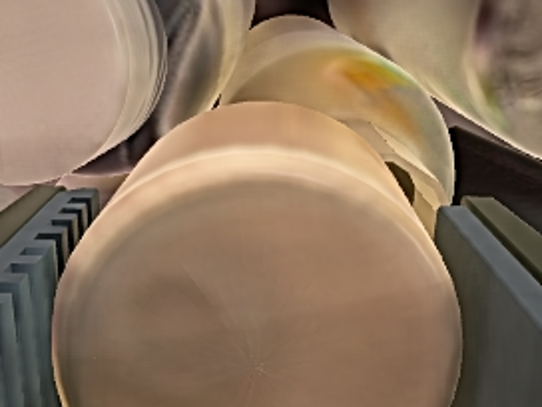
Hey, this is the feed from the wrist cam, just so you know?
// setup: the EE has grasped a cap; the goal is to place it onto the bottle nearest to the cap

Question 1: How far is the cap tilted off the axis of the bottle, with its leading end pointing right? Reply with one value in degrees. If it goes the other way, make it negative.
+1
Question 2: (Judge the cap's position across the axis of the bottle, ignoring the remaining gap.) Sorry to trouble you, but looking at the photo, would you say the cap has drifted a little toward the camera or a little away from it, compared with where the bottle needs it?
toward
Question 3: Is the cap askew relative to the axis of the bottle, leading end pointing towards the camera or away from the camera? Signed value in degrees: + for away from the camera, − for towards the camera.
+1
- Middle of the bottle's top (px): (358, 251)
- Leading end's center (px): (262, 252)
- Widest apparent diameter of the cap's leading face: 296 px
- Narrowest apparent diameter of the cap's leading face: 280 px
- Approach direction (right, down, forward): [-0.01, -0.39, 0.92]
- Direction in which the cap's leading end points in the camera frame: [0.00, -0.37, 0.93]
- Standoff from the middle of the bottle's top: 20.9 mm
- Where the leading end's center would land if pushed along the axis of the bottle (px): (260, 207)
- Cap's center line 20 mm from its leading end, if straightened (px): (265, 316)
